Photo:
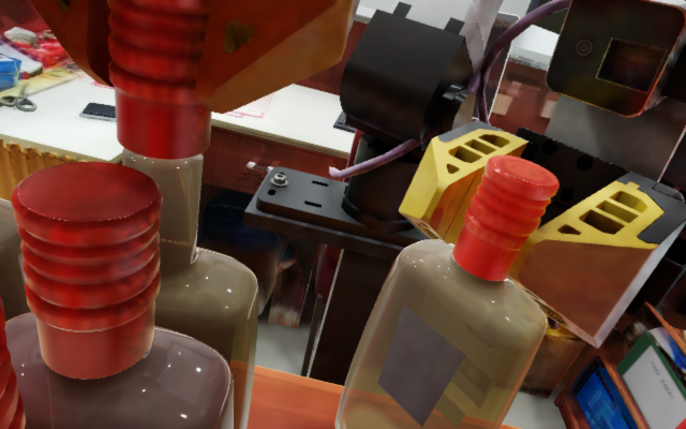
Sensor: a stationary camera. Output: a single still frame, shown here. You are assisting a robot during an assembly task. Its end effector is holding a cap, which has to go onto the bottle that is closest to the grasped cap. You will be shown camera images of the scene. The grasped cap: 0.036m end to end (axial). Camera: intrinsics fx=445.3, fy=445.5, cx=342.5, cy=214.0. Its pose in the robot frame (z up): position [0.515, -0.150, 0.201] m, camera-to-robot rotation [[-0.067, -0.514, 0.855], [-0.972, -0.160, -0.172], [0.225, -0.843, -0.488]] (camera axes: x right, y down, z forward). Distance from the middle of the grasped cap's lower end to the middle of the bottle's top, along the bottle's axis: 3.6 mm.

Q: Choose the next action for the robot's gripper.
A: It's lined up and straight, so slide it straight on.
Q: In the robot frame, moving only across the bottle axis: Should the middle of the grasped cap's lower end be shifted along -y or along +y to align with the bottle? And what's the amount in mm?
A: 0 mm
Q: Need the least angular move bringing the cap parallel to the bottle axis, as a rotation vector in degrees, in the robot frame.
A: [0, 2, 0]
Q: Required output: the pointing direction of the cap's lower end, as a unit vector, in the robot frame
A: [0.04, -0.01, -1.00]
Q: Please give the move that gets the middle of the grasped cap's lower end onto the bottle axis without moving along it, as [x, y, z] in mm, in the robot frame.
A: [0.2, 0.2, 0.0]
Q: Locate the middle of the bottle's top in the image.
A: (164, 154)
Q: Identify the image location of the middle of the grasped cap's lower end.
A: (164, 141)
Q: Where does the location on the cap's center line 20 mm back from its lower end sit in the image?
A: (166, 57)
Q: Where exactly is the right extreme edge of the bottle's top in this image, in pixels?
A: (203, 157)
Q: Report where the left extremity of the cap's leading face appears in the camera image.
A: (116, 137)
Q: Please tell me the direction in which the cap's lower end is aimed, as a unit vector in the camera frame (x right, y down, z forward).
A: [-0.22, 0.83, 0.52]
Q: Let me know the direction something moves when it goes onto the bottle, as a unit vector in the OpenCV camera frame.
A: [-0.23, 0.84, 0.49]
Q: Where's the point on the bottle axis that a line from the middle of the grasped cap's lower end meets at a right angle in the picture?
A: (164, 140)
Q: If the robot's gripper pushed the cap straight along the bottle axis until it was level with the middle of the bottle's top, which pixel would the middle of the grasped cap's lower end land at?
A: (164, 154)
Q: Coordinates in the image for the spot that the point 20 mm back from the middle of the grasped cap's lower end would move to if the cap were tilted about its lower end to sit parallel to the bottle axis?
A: (167, 56)
